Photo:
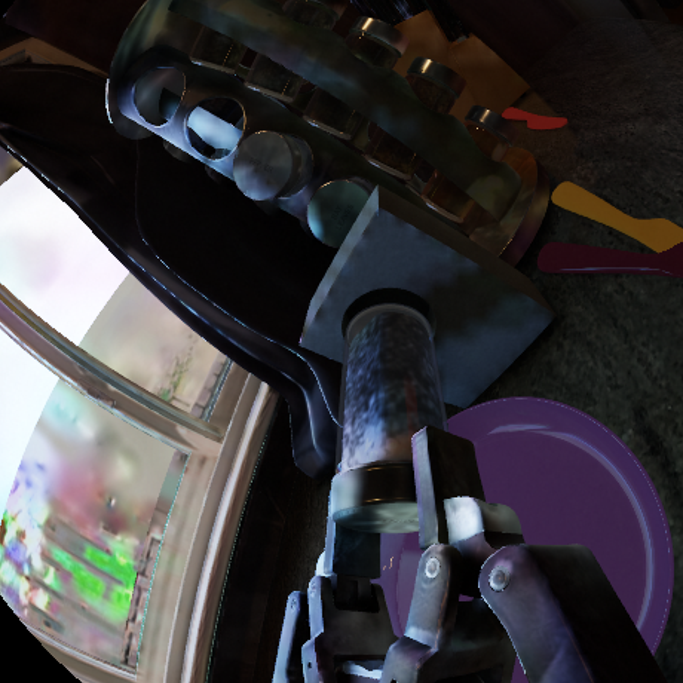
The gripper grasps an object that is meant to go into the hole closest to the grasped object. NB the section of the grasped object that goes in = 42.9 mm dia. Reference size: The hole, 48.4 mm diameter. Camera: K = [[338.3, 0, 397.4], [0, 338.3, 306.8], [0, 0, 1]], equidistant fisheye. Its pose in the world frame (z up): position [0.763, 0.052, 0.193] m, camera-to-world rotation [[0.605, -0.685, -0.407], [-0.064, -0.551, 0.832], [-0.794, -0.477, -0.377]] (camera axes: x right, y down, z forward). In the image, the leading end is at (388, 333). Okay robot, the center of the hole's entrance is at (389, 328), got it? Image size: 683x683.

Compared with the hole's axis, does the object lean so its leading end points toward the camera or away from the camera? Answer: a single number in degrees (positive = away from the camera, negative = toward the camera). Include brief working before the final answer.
Leading end at (388, 333)
50 mm back along its center line: (392, 420)
If it were straight, that would be at (394, 412)
The difference has a component of 7.9 px away from the camera
At about 1.54 px/mm, that's 7.9 / 1.54 = 5.1 mm
Its rear end leans asin(5.1 / 50) = 6° that way, so its leading end points toward the camera
Answer: -6
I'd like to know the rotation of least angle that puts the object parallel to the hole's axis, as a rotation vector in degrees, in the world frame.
[-3, 0, 5]
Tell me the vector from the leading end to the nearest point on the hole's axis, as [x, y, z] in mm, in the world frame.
[0.1, 0.0, -0.3]
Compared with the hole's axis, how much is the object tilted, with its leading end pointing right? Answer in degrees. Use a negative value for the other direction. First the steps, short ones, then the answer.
Leading end at (388, 333)
50 mm back along its center line: (392, 420)
If it were straight, that would be at (394, 412)
The difference has a component of 2.6 px left
At about 2.54 px/mm, that's 2.6 / 2.54 = 1.0 mm
Its rear end leans asin(1.0 / 50) = 1° that way, so its leading end points right
Answer: 1
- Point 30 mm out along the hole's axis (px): (392, 369)
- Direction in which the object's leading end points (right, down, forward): [-0.05, -0.63, 0.77]
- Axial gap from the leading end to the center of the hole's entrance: 4.3 mm
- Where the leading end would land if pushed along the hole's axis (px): (388, 328)
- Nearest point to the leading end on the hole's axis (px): (389, 334)
